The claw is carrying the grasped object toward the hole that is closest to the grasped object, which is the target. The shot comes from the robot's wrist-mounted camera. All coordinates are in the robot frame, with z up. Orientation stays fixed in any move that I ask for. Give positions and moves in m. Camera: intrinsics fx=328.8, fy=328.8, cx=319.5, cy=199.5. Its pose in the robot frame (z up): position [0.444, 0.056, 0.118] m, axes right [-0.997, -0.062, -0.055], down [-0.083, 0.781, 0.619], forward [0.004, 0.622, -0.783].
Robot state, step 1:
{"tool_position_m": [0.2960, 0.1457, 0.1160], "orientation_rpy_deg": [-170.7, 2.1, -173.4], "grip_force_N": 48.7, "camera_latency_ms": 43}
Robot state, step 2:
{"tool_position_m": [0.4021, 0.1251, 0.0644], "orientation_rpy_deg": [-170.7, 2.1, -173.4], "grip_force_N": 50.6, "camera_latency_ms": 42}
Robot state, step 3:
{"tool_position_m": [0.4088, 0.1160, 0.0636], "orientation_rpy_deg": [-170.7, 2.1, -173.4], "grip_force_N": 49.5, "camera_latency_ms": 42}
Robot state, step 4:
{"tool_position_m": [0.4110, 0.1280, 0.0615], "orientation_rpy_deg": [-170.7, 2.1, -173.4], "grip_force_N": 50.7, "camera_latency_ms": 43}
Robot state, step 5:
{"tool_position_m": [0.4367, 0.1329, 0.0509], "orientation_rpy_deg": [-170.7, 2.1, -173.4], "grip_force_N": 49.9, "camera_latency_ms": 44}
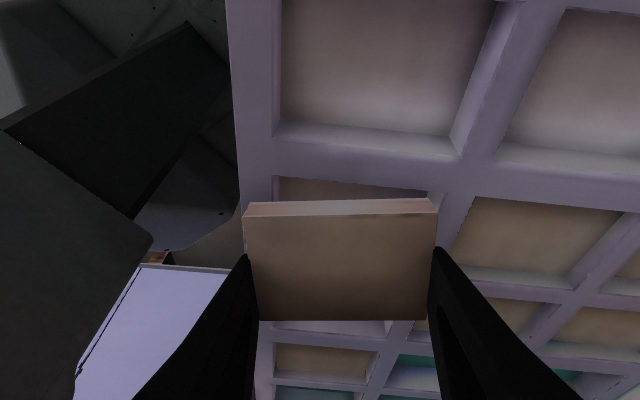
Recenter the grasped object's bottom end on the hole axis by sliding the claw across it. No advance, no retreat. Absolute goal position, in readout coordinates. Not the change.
[0.4324, 0.1374, 0.0509]

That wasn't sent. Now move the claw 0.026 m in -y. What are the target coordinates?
[0.4367, 0.1069, 0.0509]
